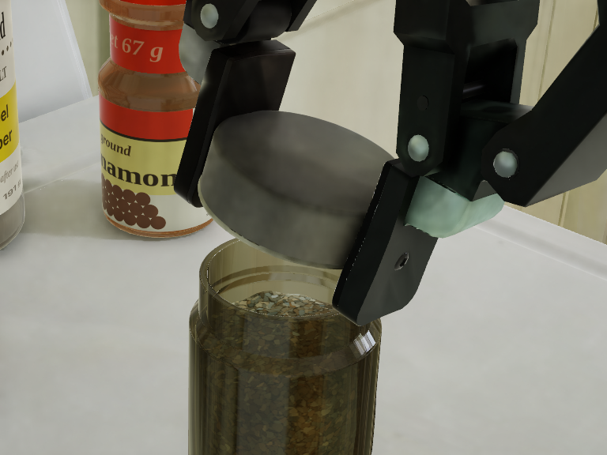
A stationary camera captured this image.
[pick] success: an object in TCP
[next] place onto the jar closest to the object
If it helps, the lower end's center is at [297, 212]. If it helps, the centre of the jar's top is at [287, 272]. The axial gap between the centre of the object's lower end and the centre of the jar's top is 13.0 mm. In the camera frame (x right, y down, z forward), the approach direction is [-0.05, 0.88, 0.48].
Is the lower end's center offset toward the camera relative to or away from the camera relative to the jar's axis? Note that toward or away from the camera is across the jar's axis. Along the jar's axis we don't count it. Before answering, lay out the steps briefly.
Lower end at [297, 212], jar at [287, 272]
Gap along the axis ≈ 13.0 mm
Pushed straight on, it lands at [295, 263]
Its miss has a component of 9.5 px away from the camera
Scale that way ≈ 2.26 px/mm
Offset = 9.5 / 2.26 = 4.2 mm
Final answer: Away
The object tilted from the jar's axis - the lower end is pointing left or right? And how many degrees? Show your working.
Lower end at [297, 212]
10 mm back along its center line: [310, 172]
If it were straight, that would be at [299, 171]
The difference has a component of 10.8 px right
At about 4.64 px/mm, that's 10.8 / 4.64 = 2.3 mm
Its upper end leans asin(2.3 / 10) = 13° that way, so its lower end points left
Final answer: 13° left
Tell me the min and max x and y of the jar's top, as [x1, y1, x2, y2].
[199, 230, 376, 319]
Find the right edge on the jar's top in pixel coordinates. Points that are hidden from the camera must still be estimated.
[376, 276]
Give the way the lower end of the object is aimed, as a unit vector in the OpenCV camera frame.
[-0.28, 0.84, 0.47]
